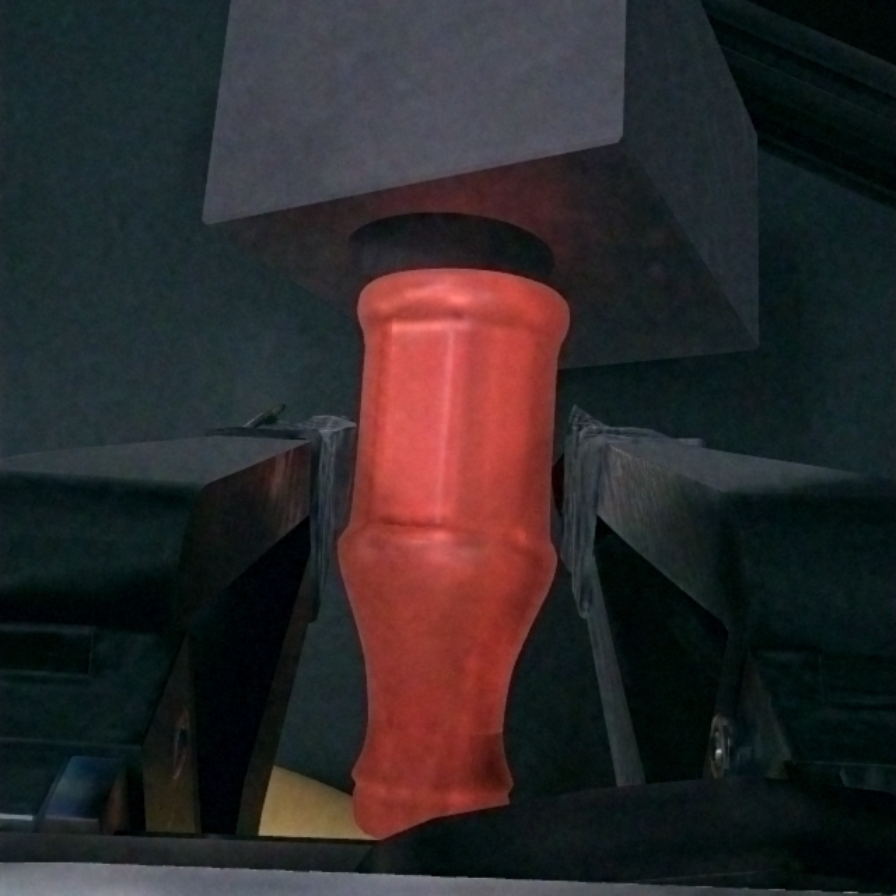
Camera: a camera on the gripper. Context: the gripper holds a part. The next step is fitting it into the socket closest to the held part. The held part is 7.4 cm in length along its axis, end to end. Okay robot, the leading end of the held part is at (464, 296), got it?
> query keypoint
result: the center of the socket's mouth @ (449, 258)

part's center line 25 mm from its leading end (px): (453, 468)
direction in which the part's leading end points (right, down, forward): [0.06, -0.99, 0.15]
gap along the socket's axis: 9 mm
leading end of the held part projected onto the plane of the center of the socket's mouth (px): (468, 240)
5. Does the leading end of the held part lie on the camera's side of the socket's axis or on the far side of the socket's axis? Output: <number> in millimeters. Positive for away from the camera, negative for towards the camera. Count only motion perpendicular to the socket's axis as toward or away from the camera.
-7
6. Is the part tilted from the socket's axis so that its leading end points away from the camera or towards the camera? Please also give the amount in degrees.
towards, 6°
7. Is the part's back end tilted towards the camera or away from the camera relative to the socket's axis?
away
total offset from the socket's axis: 7 mm
